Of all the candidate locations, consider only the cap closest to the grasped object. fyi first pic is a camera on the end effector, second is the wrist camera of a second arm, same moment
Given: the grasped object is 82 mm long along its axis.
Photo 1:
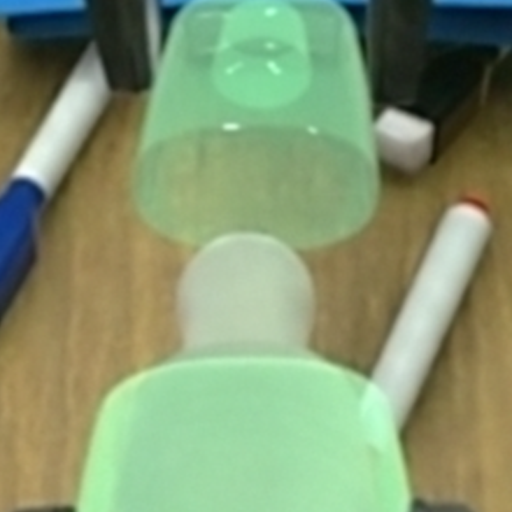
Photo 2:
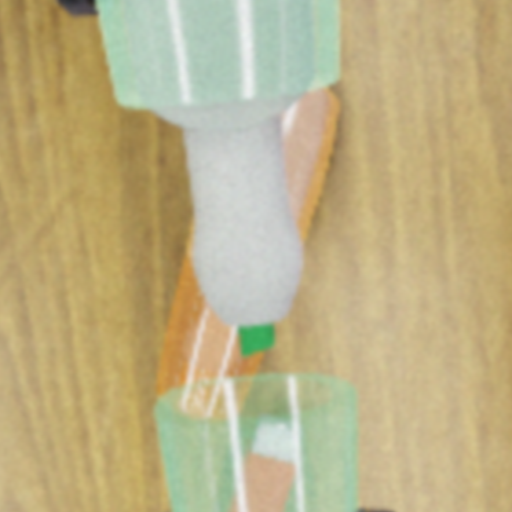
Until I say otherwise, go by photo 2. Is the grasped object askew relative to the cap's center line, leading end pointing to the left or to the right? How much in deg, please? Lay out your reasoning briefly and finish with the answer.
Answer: Leading end at x=258, y=355
30 mm back along its center line: x=231, y=117
If it were straight, that would be at x=240, y=113
The difference has a component of 8.9 px to the left
At about 8.81 px/mm, that's 8.9 / 8.81 = 1.0 mm
Its back end leans asin(1.0 / 30) = 2° that way, so its leading end points to the right
So: right, 2°

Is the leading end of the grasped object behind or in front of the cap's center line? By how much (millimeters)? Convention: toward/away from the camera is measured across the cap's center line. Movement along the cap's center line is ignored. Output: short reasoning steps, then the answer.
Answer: Photo 2: leading end at x=258, y=355, cap at x=255, y=398
Photo 1: leading end at x=246, y=233, cap at x=254, y=190
Let g be the gap along the axis, d the offset away from photo 2's camera, and s the offset to the right in photo 2
s ≈ 0.8 mm
In photo 2 it looks 5.2 mm out along the axis: 0.91 g + 0.41 d = 5.2
In photo 1 it looks 4.3 mm out along the axis: 0.52 g + 0.85 d + 0.1 s = 4.3
Solving: g = 4.8 mm, d = 2.0 mm
So: behind, 2.0 mm

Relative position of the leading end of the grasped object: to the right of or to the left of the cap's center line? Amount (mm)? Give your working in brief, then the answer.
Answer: Leading end at x=258, y=355, cap at x=255, y=398
Gap along the axis ≈ 4.8 mm
Pushed straight in, it lands at x=261, y=391
Its miss has a component of 6.6 px to the right
Scale that way ≈ 8.1 px/mm
Offset = 6.6 / 8.1 = 0.8 mm
So: right, 0.8 mm

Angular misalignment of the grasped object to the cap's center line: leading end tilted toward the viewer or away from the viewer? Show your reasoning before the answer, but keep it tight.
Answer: If it were straight, the grasped object would be seen about 68° from end-on
It's seen about 64° from end-on
Its back end leans 68 - 64 = 4° toward the viewer, so its leading end points away from the viewer
So: away
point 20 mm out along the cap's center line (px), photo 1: x=248, y=304
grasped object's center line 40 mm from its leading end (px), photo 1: x=244, y=473
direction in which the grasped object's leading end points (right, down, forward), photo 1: [0.00, -0.59, 0.81]
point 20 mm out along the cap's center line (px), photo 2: x=242, y=241
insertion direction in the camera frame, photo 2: [0.05, 0.91, 0.41]
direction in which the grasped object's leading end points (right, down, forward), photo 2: [0.07, 0.88, 0.47]
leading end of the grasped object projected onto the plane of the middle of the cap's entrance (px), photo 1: x=248, y=208
